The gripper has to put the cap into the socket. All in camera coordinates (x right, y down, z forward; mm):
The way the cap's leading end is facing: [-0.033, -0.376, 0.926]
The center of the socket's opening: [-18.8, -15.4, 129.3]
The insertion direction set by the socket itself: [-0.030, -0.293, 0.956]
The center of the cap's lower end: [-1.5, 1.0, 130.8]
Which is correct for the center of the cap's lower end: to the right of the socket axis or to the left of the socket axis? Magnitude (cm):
right, 1.71 cm

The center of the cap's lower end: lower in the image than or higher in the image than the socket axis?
lower

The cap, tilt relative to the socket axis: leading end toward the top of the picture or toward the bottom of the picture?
up
